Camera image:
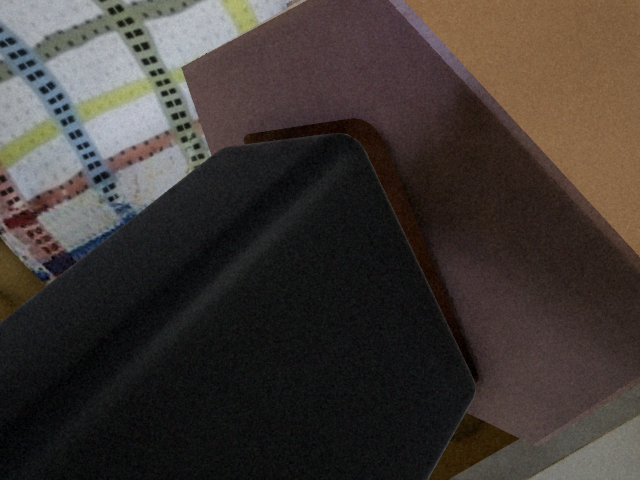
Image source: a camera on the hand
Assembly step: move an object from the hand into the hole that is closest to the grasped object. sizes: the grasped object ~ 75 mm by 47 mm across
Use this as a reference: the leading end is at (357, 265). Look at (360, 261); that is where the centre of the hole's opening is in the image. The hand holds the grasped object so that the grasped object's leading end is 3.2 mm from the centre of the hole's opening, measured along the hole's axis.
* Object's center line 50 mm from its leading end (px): (206, 442)
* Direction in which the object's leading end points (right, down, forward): [0.62, -0.66, 0.43]
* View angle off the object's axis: 64.0°
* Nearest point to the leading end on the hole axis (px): (352, 269)
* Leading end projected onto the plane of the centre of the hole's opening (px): (365, 256)

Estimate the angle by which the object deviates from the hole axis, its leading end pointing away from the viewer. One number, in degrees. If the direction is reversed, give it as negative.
-0.7

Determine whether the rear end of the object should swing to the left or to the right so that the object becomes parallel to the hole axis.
Left

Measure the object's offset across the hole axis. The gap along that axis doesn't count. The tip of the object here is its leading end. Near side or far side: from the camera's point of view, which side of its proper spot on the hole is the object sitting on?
Near side

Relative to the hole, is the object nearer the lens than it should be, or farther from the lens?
Nearer
